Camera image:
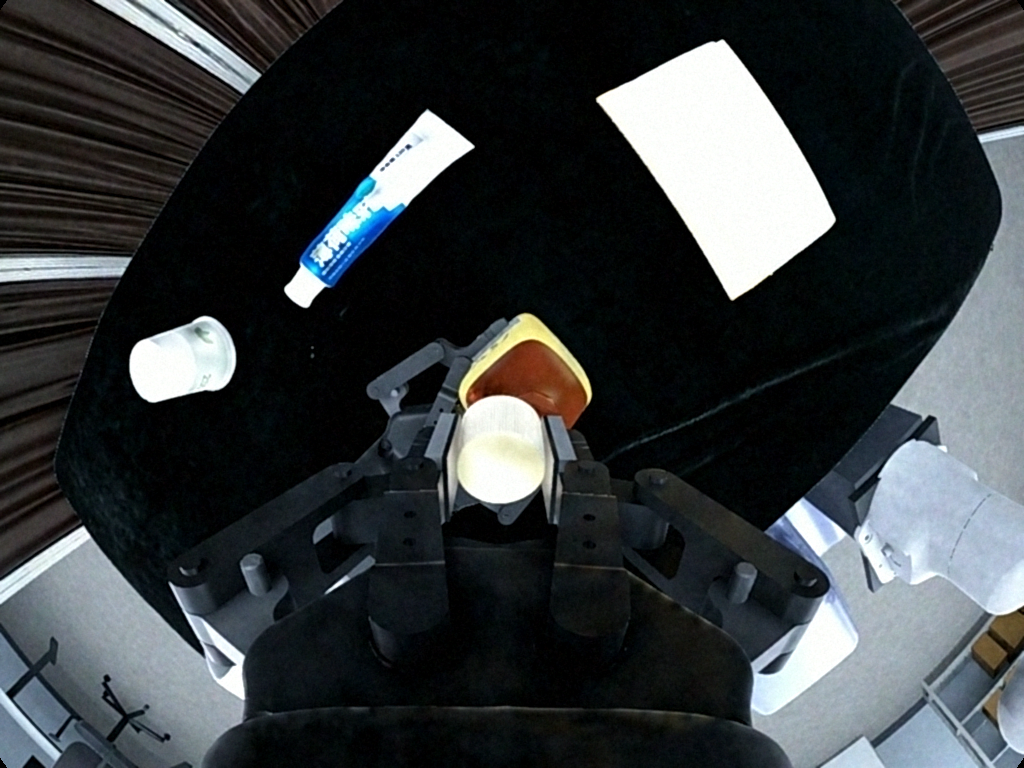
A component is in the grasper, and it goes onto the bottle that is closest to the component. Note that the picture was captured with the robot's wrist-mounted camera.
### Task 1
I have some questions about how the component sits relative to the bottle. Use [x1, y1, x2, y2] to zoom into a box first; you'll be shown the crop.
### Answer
[400, 320, 610, 530]
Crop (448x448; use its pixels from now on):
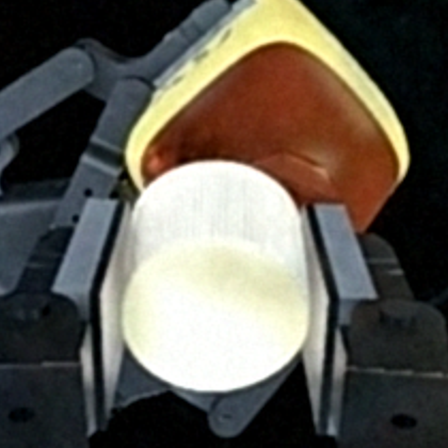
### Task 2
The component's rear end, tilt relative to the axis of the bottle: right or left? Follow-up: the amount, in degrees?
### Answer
0 deg
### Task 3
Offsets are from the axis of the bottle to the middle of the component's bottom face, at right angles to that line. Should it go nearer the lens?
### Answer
No
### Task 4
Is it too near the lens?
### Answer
Yes
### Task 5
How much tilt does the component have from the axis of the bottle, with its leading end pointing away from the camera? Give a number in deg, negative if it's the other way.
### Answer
-13
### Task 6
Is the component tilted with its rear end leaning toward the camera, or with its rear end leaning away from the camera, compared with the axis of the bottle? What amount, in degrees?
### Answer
Away, 13 deg
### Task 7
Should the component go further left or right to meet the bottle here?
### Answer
right
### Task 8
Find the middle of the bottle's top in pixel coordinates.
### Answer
(285, 244)
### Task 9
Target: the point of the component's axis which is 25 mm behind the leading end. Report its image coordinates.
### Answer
(215, 321)
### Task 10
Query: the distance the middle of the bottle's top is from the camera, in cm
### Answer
17.0 cm
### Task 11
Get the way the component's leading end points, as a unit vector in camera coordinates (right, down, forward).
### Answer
[-0.01, -0.43, 0.90]
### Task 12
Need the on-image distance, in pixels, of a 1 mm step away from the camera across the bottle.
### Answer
5.2
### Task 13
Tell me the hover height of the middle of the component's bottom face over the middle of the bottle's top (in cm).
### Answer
0.4 cm
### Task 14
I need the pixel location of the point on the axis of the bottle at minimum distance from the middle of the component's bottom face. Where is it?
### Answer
(286, 253)
